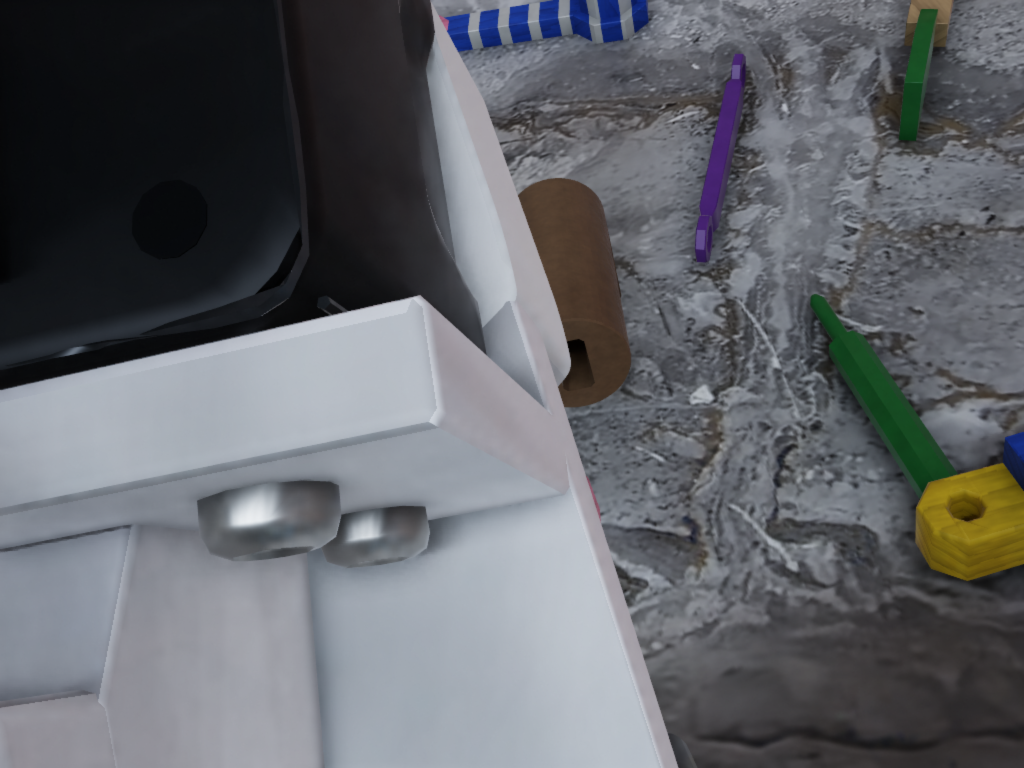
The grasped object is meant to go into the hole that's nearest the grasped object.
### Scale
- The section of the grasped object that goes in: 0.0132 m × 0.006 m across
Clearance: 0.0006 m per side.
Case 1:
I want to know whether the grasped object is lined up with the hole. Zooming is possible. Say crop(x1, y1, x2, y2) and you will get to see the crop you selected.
crop(390, 280, 680, 570)
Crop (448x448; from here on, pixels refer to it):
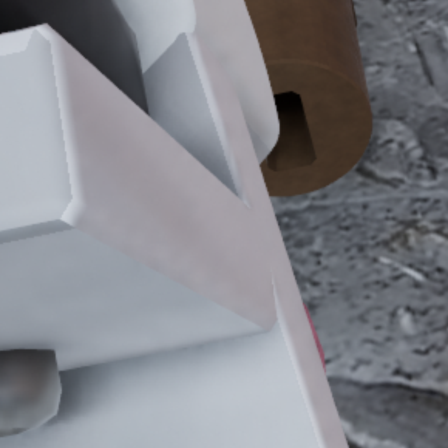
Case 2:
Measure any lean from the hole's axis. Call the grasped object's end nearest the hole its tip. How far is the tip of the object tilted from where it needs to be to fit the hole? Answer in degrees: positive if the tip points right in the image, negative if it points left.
+2°
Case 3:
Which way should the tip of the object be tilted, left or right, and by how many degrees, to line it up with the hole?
Left, 2 degrees
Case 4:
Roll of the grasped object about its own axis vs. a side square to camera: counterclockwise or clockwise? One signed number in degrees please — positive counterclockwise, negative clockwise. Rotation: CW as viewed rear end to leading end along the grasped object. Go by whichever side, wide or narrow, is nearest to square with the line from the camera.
16
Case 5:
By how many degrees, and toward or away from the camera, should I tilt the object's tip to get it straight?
12 degrees, toward the camera.
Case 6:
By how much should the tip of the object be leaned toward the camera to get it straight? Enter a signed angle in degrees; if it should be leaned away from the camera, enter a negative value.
12°
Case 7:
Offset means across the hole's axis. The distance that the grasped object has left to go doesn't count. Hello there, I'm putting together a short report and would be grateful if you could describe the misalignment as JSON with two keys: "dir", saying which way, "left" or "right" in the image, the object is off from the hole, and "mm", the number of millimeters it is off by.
{"dir": "left", "mm": 2}
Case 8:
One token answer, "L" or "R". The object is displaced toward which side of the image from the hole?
L
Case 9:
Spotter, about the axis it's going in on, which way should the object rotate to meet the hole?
Clockwise
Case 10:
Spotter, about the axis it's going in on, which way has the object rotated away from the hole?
Counterclockwise
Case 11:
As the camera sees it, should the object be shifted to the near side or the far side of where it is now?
the near side
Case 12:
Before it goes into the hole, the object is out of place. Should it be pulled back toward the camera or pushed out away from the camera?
Pulled back
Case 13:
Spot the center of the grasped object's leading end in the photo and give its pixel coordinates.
[293, 331]
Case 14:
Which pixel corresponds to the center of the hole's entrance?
[283, 132]
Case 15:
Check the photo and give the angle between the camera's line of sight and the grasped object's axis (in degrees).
36°
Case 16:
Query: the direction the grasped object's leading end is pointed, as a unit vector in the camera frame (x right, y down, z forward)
[0.03, -0.50, 0.87]
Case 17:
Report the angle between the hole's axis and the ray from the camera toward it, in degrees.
41°
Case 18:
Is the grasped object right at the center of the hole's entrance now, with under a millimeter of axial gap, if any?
No
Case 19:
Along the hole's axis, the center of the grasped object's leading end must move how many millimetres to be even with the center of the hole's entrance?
32 mm
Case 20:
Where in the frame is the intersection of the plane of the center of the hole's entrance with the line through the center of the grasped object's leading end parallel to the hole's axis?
[274, 169]
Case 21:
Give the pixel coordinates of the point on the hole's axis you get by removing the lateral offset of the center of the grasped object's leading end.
[303, 293]
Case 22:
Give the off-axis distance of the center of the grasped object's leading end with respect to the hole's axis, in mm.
7 mm
